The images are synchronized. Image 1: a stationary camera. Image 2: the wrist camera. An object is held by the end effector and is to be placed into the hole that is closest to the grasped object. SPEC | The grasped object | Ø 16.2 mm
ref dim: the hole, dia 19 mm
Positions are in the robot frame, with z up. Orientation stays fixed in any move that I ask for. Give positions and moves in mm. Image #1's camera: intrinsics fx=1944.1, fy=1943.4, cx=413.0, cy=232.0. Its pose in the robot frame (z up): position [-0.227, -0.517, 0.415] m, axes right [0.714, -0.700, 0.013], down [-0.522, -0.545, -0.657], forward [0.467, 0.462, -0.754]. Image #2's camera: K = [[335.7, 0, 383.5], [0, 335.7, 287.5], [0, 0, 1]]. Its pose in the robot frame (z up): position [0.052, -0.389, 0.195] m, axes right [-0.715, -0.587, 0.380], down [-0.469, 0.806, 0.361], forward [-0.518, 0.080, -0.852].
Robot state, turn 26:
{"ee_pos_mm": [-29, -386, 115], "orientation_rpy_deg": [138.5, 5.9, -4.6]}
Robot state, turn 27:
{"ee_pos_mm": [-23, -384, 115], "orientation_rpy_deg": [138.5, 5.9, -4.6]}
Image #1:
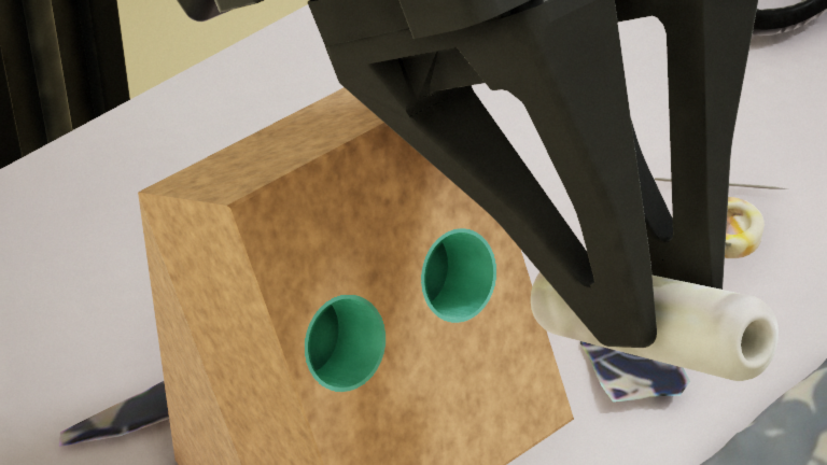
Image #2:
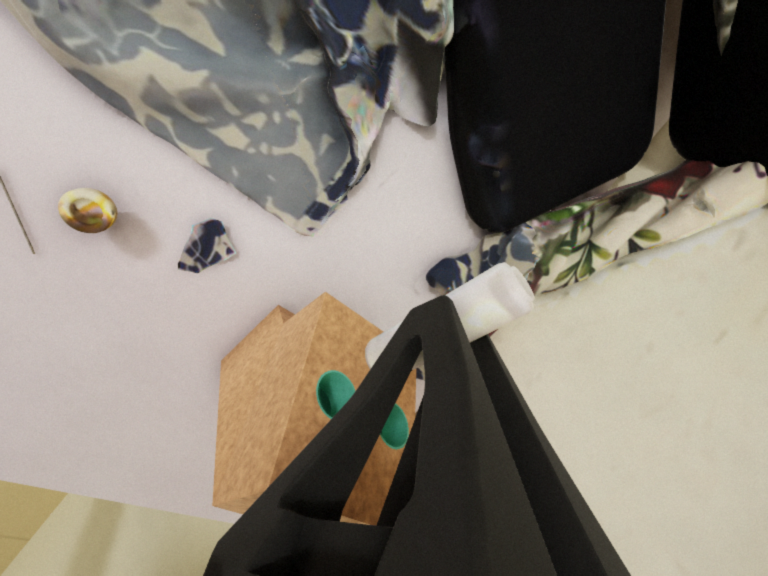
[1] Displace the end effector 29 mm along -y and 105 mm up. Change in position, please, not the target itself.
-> [0, -29, 105]
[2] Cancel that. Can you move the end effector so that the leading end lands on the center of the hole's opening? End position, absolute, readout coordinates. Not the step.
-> [-26, -360, 103]
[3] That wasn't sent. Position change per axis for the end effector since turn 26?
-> [6, 2, 0]
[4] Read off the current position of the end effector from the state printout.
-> [-23, -384, 115]
